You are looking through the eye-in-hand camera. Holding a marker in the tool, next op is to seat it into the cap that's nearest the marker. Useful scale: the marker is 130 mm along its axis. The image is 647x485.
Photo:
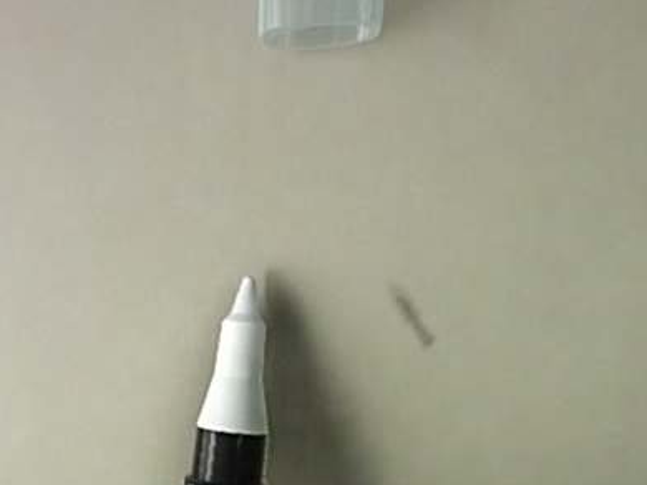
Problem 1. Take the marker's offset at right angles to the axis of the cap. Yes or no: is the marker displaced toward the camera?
No

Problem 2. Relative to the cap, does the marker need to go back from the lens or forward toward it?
Forward toward the lens, 4.0 mm.

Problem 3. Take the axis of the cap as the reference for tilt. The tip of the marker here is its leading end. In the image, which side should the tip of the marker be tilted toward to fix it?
Left

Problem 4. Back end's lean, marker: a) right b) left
b

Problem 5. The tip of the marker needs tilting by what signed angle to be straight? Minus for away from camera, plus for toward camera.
+17°

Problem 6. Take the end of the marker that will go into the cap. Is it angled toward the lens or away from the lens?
Away from the lens

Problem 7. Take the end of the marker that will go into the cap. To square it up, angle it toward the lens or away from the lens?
Toward the lens

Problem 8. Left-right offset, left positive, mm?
6.3 mm
